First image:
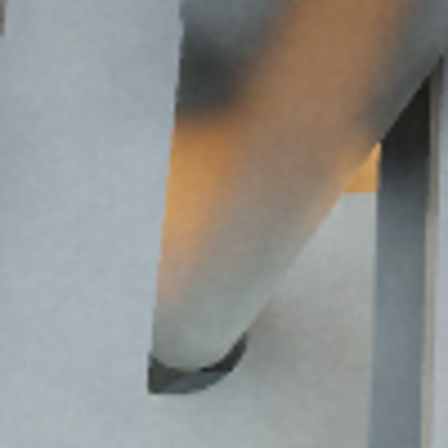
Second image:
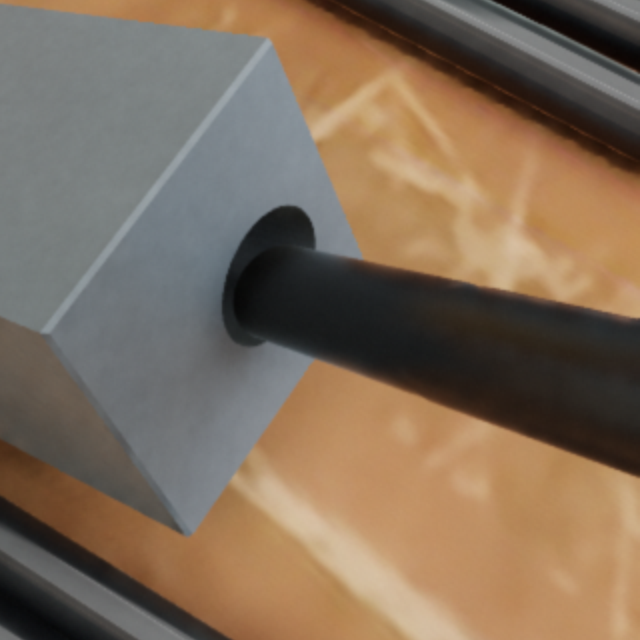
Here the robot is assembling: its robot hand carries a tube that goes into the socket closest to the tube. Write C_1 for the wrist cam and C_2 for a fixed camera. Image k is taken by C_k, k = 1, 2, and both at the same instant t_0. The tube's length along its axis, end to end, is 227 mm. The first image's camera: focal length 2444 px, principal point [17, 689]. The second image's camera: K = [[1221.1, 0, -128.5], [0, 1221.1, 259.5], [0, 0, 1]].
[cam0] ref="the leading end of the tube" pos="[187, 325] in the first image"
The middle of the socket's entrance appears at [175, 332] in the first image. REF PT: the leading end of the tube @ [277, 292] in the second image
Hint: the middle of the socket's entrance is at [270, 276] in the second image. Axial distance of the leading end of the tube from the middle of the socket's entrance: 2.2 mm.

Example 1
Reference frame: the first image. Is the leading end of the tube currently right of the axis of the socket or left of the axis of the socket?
Right
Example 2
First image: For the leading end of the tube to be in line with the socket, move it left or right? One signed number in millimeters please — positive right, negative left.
-1.6
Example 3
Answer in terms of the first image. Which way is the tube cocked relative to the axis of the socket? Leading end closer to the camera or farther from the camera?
Farther
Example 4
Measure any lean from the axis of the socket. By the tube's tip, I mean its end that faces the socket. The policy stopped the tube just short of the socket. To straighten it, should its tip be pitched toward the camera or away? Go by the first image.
Its tip should be pitched toward the camera.
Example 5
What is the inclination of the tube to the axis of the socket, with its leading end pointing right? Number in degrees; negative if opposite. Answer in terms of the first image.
-2.9
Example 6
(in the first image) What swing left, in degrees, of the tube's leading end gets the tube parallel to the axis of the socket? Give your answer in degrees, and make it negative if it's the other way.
-2.9
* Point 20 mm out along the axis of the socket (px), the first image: [146, 251]
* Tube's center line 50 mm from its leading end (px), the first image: [203, 284]
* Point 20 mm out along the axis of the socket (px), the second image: [438, 327]
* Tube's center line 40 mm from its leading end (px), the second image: [558, 372]
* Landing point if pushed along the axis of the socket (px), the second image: [261, 287]
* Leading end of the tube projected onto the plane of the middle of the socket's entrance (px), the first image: [190, 334]
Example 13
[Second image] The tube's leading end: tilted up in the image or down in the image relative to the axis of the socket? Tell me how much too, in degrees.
Down, 1.0°
